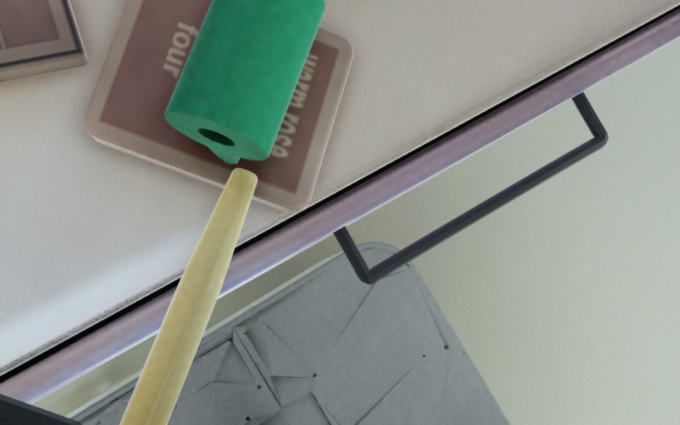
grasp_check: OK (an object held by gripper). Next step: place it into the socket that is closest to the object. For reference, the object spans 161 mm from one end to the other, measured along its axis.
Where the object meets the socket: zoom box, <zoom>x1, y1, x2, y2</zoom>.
<zoom>150, 120, 360, 330</zoom>
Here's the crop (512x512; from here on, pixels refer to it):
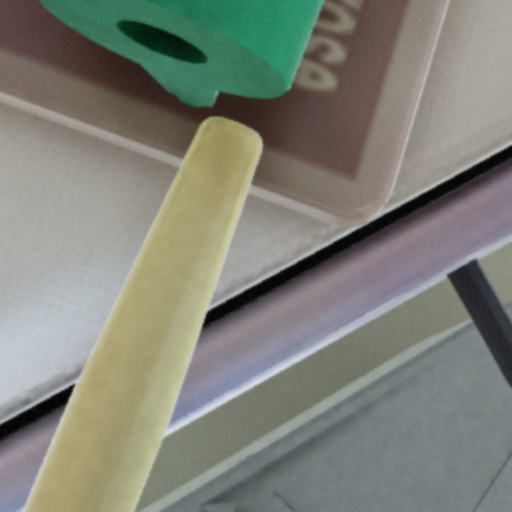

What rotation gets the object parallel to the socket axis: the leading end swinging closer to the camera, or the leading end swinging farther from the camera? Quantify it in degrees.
0°

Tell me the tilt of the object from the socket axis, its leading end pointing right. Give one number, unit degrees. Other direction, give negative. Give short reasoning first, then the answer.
Leading end at (235, 125)
30 mm back along its center line: (133, 388)
If it were straight, that would be at (133, 387)
The difference has a component of 0.5 px right
At about 9.67 px/mm, that's 0.5 / 9.67 = 0.1 mm
Its rear end leans asin(0.1 / 30) = 0° that way
So: 0

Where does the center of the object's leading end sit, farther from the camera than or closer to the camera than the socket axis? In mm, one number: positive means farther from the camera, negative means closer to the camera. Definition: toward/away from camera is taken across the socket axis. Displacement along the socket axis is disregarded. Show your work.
Leading end at (235, 125), socket at (162, 42)
Gap along the axis ≈ 5.3 mm
Pushed straight in, it lands at (253, 80)
Its miss has a component of 1.6 px farther from the camera
Scale that way ≈ 2.14 px/mm
Offset = 1.6 / 2.14 = 0.7 mm
So: 0.7
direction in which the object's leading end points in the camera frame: [0.33, -0.92, 0.19]
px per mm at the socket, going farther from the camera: 2.2
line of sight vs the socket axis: 77°
